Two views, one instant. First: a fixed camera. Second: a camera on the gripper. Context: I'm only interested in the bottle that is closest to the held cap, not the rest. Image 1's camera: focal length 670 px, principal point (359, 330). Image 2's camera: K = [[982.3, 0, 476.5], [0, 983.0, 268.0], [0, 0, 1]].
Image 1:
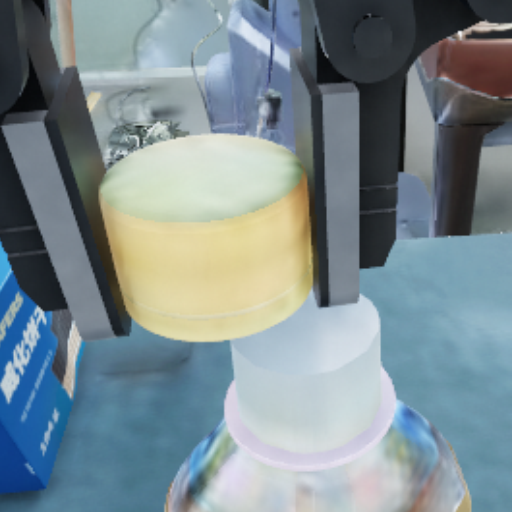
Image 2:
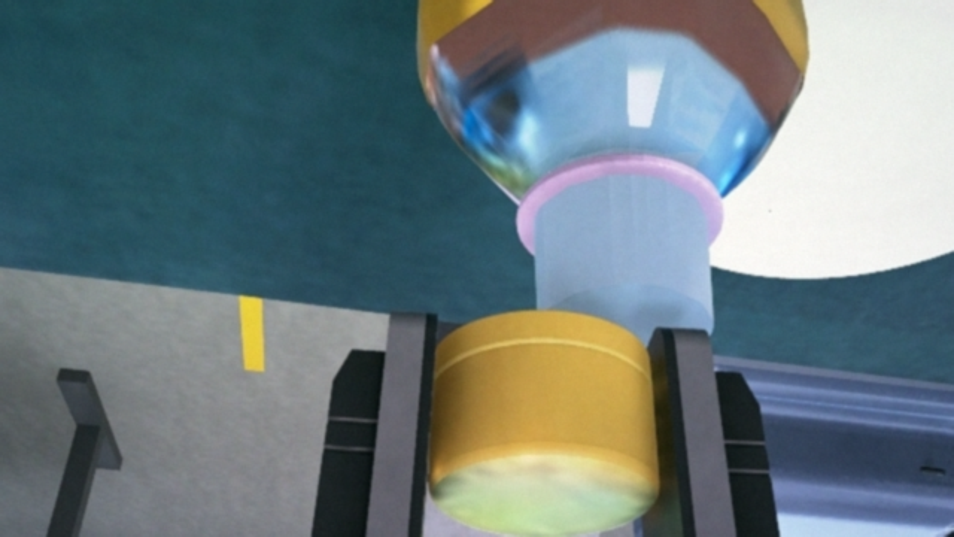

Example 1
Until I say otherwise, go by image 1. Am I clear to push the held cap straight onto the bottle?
Not yet. Move the held cap 0.0137 m right and 0.0029 m to the near side. Then push it straight on.
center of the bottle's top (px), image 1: (304, 323)
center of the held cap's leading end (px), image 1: (220, 284)
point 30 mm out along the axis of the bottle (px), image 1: (290, 170)
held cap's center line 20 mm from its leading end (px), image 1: (202, 176)
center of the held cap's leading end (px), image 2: (539, 365)
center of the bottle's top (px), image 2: (624, 329)
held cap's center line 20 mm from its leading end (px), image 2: (541, 494)
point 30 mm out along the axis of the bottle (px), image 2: (633, 517)
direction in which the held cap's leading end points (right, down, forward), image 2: [0.02, -0.83, 0.56]
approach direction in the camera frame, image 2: [0.04, -0.84, 0.53]
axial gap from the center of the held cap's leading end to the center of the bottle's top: 0.0088 m
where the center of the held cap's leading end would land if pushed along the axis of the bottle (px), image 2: (540, 313)
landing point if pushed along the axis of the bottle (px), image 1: (227, 323)
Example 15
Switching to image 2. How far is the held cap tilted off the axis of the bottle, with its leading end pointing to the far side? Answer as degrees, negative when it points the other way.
1.4
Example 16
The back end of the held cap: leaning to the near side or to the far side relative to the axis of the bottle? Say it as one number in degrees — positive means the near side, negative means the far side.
1.4
